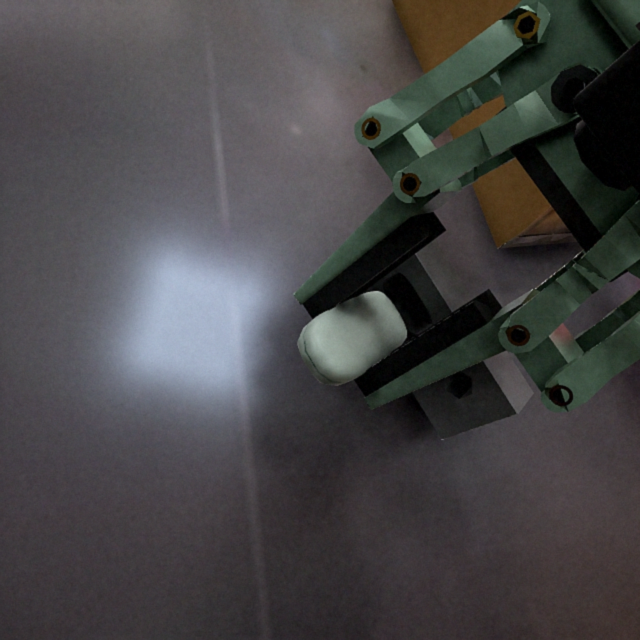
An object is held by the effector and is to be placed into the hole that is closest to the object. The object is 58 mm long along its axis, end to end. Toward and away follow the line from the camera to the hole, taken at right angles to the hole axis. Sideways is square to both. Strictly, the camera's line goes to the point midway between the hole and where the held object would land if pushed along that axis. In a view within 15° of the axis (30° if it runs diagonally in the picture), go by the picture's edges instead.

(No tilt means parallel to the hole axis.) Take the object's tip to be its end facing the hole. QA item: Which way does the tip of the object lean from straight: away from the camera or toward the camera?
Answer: The tip leans 6° away from the camera.
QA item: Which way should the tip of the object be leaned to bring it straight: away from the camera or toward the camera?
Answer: The tip should be leaned 6° toward the camera.
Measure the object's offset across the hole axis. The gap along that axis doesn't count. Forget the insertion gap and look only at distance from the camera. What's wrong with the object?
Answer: Too far from the camera.
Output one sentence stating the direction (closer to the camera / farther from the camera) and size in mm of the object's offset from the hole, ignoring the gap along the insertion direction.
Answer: The object is 5.2 mm farther from the camera.
